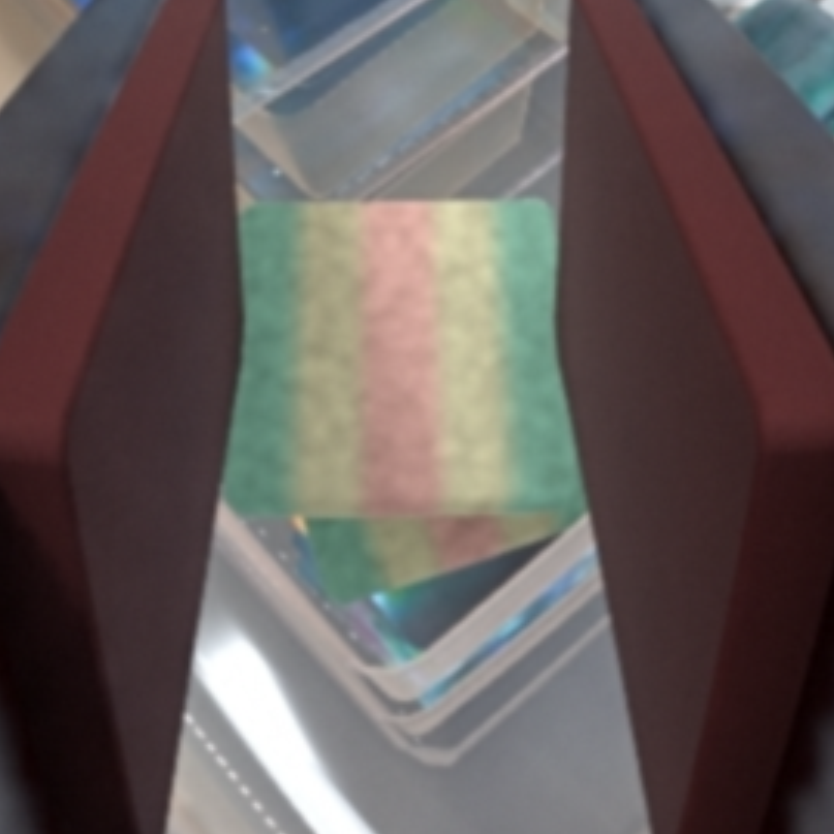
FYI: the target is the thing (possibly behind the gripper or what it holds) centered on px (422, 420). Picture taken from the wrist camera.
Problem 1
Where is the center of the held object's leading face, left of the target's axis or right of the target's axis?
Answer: Left
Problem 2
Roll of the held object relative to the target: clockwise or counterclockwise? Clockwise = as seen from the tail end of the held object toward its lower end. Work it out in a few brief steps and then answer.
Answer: Across its lower end, its midline runs from (234,362) to (563,358)
Matched to the target, that would run from (239,405) to (552,317)
So it's rolled about 17° clockwise
Answer: Clockwise
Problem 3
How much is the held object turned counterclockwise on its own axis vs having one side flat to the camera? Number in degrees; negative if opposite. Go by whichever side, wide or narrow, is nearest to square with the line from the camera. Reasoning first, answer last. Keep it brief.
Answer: Across its lower end, its midline runs from (234,362) to (563,358)
Square to the camera, that would run from (235,357) to (563,363)
So it's rolled about 2° counterclockwise
Answer: 2
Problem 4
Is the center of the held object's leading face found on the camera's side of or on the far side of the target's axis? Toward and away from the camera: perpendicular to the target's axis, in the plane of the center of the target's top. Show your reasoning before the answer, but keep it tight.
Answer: Lower end at (399,361), target at (422,420)
Gap along the axis ≈ 12.5 mm
Pushed straight on, it lands at (413,442)
Its miss has a component of 20.5 px towards the camera
Scale that way ≈ 12.6 px/mm
Offset = 20.5 / 12.6 = 1.6 mm
Answer: Camera's side
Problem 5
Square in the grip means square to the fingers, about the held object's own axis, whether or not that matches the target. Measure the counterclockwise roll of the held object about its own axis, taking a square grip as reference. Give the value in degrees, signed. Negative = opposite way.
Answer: 0
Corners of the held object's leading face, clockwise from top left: (243,222), (549,219), (577,515), (226,519)
